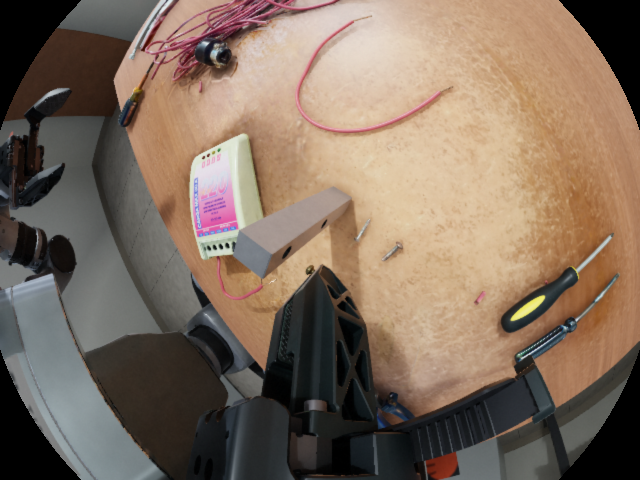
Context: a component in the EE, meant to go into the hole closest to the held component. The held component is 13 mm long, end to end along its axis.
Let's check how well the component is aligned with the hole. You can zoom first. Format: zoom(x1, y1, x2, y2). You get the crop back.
zoom(250, 200, 350, 300)
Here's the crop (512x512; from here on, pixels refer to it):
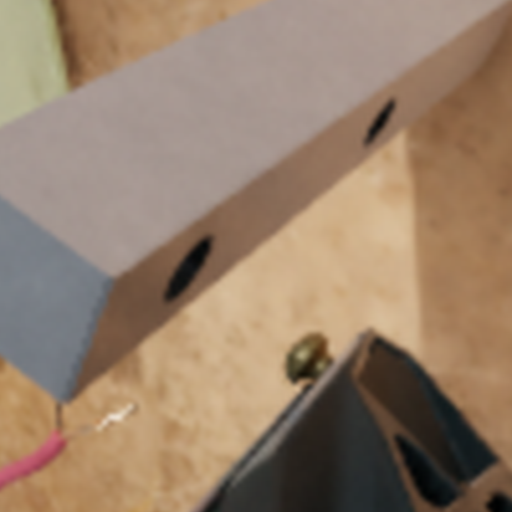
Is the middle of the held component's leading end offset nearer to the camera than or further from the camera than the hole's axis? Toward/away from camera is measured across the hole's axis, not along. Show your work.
Leading end at [293, 348], hole at [189, 269]
Gap along the axis ≈ 11.7 mm
Pushed straight in, it lands at [198, 281]
Its miss has a component of 14.9 px further from the camera
Scale that way ≈ 2.52 px/mm
Offset = 14.9 / 2.52 = 5.9 mm
Final answer: Further
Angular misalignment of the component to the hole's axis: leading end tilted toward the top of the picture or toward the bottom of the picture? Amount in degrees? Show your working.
Leading end at [293, 348]
10 mm back along its center line: [375, 407]
If it were straight, that would be at [377, 405]
The difference has a component of 2.7 px toward the bottom of the picture
At about 10.28 px/mm, that's 2.7 / 10.28 = 0.3 mm
Its back end leans asin(0.3 / 10) = 2° that way, so its leading end points toward the top of the picture
Final answer: Up, 2°
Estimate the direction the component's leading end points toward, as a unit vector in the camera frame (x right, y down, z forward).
[-0.80, -0.56, 0.20]
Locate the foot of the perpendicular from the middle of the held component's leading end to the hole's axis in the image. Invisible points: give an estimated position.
[288, 338]
